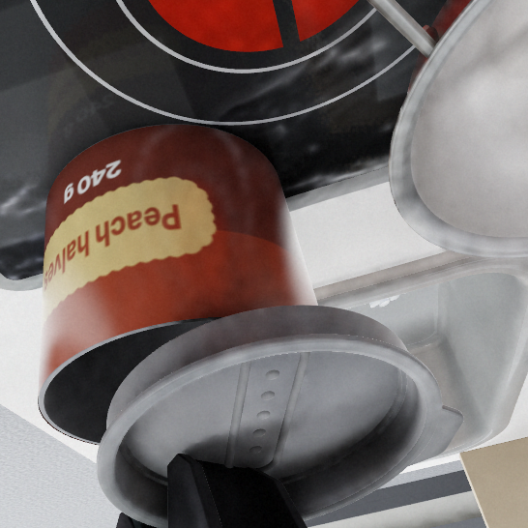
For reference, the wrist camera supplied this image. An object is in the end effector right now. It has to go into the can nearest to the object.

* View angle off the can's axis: 66.3 degrees
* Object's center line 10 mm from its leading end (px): (273,453)
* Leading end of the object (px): (261,408)
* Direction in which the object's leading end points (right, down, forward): [-0.16, -0.65, 0.74]
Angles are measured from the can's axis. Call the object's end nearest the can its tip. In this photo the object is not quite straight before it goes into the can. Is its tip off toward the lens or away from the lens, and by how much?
Away from the lens, 10.7°
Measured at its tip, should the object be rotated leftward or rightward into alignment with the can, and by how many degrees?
Rightward, 1.9°
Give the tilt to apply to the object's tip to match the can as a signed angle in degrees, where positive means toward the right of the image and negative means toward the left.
+1.9°
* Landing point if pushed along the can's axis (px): (253,366)
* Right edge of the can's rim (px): (330,370)
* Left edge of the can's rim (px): (49,419)
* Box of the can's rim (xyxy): [44, 320, 328, 447]
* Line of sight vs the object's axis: 58.0 degrees
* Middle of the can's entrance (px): (190,394)
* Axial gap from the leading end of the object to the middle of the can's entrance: 9.3 mm
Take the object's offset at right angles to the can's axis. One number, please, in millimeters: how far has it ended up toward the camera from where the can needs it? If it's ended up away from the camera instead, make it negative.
+8.9 mm
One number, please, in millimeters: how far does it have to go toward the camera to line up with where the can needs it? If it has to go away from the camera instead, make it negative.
-8.9 mm
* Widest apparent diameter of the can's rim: 288 px
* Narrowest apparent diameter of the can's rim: 120 px
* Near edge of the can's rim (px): (171,324)
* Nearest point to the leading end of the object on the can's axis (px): (196,435)
